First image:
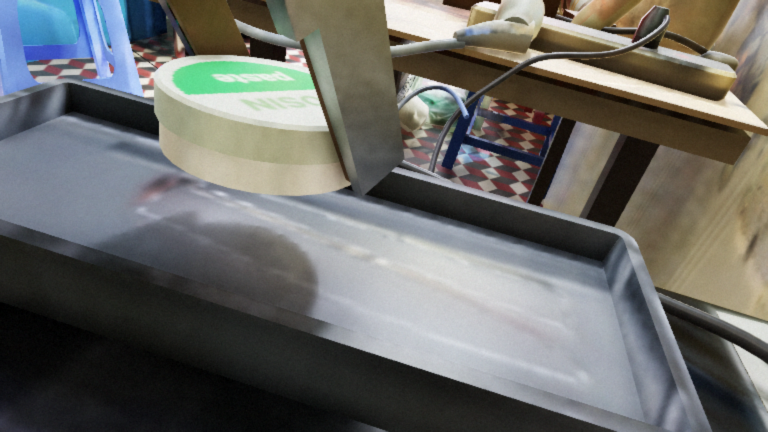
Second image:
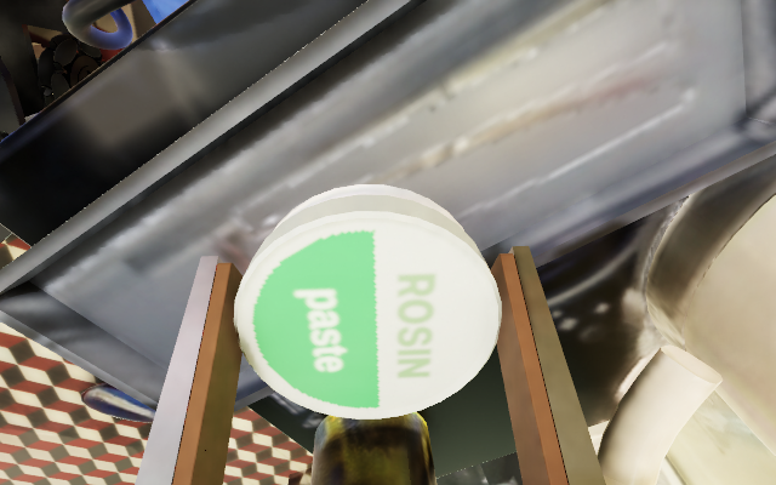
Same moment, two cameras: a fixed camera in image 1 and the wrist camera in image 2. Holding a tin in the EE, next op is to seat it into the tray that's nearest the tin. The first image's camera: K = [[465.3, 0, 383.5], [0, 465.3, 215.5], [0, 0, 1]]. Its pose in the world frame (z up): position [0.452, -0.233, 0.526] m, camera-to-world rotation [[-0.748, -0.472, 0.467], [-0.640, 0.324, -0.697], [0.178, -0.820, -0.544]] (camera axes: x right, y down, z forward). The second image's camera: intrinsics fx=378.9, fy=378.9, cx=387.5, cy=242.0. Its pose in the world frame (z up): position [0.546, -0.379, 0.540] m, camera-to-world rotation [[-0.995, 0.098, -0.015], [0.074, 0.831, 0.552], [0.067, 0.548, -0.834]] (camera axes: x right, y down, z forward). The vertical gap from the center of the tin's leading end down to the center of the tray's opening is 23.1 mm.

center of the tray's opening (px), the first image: (284, 205)
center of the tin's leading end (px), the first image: (268, 147)
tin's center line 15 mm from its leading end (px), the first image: (274, 97)
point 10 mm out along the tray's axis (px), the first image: (286, 179)
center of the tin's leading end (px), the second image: (370, 287)
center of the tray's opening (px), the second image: (367, 221)
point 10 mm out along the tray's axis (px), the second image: (368, 238)
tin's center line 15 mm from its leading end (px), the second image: (370, 324)
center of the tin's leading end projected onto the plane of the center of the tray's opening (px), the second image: (368, 240)
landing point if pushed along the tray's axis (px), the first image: (265, 212)
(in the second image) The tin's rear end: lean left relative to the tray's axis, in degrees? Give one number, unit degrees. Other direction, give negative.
1
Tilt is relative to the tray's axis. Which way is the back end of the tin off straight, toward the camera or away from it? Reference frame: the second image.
Toward the camera, by 5°.
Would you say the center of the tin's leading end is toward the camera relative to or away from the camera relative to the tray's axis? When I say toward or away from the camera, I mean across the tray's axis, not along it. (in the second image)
away
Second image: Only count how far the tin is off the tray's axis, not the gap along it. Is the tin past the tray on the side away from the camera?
Yes
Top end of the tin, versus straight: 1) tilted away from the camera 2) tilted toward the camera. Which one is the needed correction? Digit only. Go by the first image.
2
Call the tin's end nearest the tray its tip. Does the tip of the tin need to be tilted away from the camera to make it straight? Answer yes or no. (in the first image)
yes
